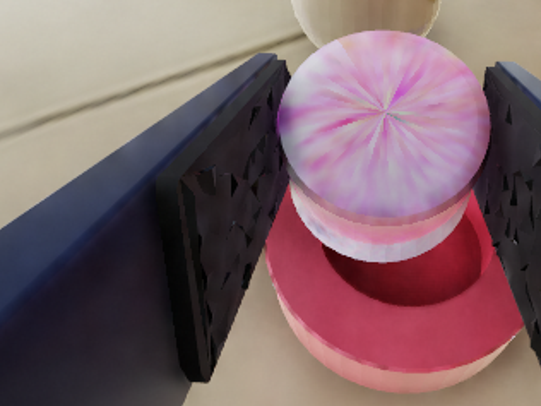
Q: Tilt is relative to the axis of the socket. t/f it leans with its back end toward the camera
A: true
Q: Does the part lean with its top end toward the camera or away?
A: toward
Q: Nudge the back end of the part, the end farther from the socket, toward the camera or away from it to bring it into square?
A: Away from it
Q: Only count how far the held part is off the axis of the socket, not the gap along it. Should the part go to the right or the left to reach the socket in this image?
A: The right
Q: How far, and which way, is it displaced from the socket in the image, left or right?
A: 7 mm left
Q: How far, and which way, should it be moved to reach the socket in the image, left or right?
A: 7 mm right
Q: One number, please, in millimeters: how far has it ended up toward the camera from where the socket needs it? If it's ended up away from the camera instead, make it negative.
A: -2 mm
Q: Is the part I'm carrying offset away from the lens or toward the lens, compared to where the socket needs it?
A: It's offset away from the lens.
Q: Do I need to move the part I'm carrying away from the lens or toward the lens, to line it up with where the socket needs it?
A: I need to move it toward the lens.
